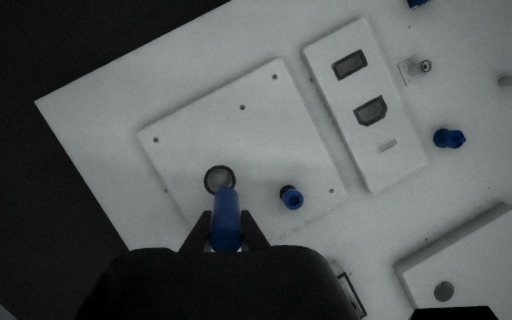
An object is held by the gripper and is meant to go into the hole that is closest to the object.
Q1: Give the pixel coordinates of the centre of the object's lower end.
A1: (226, 198)
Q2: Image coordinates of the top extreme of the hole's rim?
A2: (219, 168)
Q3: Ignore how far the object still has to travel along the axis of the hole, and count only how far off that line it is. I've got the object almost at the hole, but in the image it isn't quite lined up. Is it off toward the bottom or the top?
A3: bottom
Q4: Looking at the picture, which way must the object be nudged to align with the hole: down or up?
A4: Up
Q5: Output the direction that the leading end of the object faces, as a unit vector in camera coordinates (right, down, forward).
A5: [-0.09, -0.30, 0.95]
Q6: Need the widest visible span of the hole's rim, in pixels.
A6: 25 px
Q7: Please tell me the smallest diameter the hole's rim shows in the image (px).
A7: 24 px
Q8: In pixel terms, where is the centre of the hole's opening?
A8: (219, 181)
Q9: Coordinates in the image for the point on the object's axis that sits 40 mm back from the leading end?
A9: (226, 230)
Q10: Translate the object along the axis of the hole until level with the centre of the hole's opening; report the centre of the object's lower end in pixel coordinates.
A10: (225, 193)
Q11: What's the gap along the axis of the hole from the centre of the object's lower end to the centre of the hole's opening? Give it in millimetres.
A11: Unclear when looking along the axis: roughly 4 to 26 mm. A look from the side would settle it.
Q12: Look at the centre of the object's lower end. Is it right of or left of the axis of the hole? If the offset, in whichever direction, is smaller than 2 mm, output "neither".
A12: Right
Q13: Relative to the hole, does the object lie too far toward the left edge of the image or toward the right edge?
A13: It lies too far toward the right edge.
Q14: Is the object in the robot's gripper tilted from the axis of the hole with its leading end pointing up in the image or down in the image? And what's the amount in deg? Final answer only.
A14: Up, 11.0°
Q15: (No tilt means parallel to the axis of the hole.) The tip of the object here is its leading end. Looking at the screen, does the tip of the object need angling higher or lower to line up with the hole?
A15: Lower
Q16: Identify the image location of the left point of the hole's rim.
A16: (207, 181)
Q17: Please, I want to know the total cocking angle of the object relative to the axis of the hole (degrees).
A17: 11.1°
